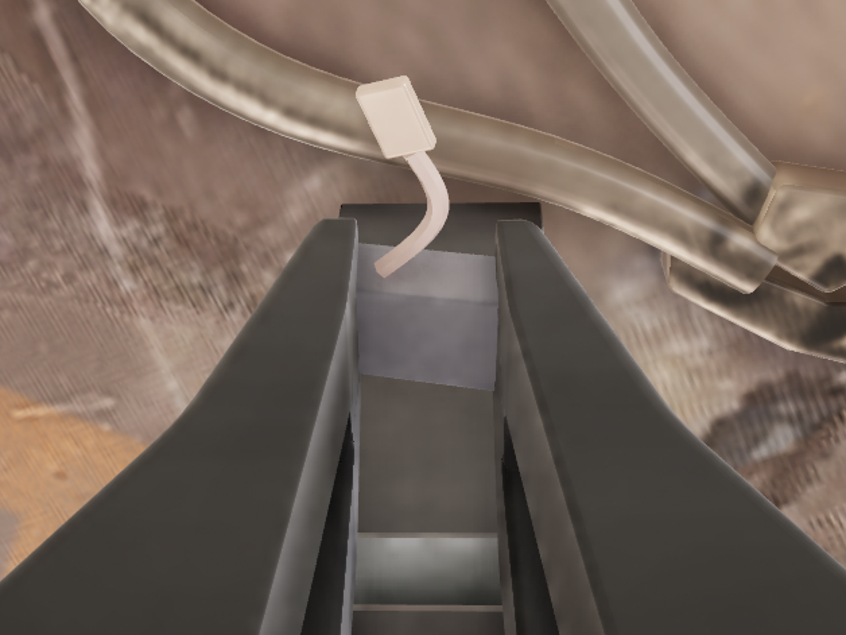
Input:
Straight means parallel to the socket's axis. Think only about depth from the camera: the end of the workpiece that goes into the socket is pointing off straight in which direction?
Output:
Away from the camera
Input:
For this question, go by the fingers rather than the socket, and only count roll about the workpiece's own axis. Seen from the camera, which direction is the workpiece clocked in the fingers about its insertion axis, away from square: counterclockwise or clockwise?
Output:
clockwise
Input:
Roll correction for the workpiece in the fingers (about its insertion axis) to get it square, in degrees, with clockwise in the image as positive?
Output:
-9°
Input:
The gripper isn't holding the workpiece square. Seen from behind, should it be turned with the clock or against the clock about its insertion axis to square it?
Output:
It should be turned against the clock.
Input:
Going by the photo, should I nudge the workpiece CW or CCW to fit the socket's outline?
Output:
Nudge it 8° CCW.
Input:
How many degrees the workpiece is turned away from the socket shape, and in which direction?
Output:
8° clockwise
